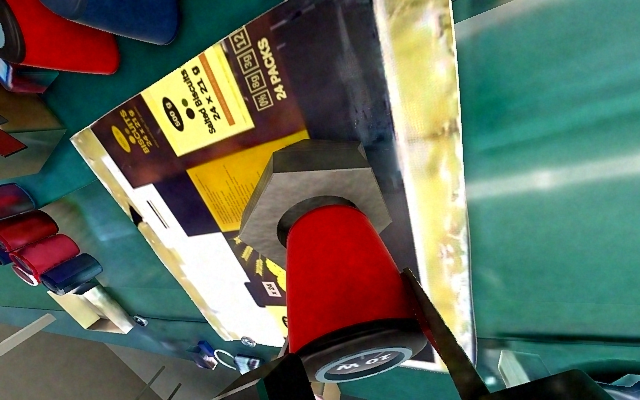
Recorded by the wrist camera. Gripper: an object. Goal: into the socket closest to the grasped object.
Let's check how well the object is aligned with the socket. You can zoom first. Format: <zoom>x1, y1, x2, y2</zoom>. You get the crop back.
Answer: <zoom>220, 160, 460, 400</zoom>
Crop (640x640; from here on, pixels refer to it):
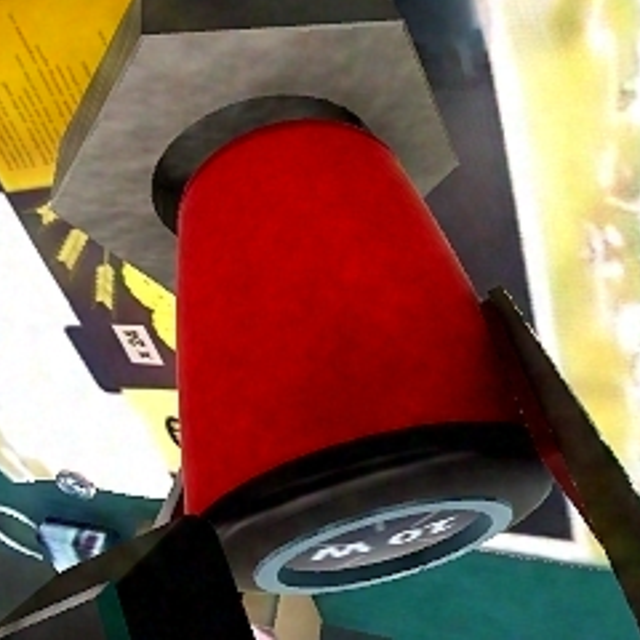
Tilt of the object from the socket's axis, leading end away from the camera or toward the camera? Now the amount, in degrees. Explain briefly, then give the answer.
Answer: If it were straight, the object would be seen about 52° from end-on
It's seen about 49° from end-on
Its back end leans 52 - 49 = 3° toward the camera, so its leading end points away from the camera
=> away, 3°
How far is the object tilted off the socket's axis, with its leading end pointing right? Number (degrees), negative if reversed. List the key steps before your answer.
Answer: Leading end at [292, 206]
50 mm back along its center line: [332, 353]
If it were straight, that would be at [335, 358]
The difference has a component of 2.2 px left
At about 3.94 px/mm, that's 2.2 / 3.94 = 0.6 mm
Its back end leans asin(0.6 / 50) = 1° that way, so its leading end points right
=> 1
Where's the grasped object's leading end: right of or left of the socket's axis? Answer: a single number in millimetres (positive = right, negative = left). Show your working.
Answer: Leading end at [292, 206], socket at [268, 185]
Gap along the axis ≈ 10.0 mm
Pushed straight in, it lands at [286, 183]
Its miss has a component of 17.9 px right
Scale that way ≈ 2.92 px/mm
Offset = 17.9 / 2.92 = 6.1 mm
=> 6.1
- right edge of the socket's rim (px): [379, 155]
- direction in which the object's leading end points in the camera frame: [-0.16, -0.59, 0.79]
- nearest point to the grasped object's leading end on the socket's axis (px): [273, 208]
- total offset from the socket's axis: 6.3 mm
